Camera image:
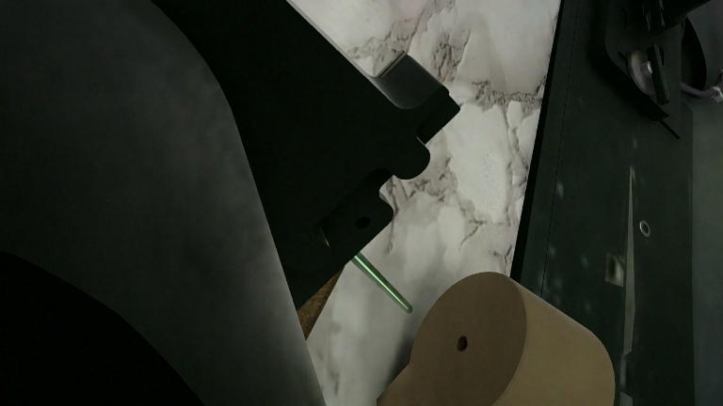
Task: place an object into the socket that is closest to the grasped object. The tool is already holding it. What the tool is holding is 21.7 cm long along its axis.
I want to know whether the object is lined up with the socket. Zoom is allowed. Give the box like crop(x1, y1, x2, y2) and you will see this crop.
crop(330, 220, 480, 370)
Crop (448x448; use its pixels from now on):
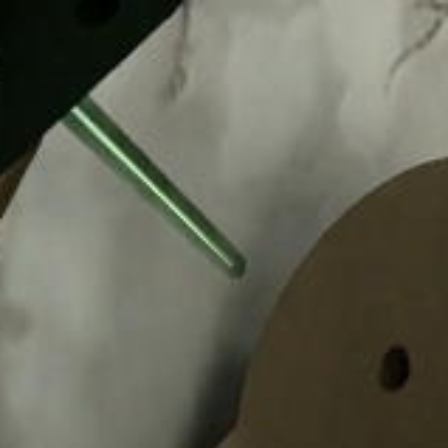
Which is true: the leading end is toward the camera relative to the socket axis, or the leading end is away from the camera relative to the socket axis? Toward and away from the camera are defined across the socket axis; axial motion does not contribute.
away
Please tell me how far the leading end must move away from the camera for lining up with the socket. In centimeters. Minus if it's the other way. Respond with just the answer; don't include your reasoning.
-0.73
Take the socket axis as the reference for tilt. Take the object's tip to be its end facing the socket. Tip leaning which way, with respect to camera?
Toward the camera.
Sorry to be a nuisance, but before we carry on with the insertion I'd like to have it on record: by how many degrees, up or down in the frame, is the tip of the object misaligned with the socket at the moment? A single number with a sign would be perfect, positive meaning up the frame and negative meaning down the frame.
-13°
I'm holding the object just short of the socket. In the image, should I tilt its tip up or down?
Up
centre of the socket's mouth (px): (393, 369)
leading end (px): (242, 273)
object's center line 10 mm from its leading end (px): (169, 205)
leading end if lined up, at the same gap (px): (275, 303)
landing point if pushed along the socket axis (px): (357, 338)
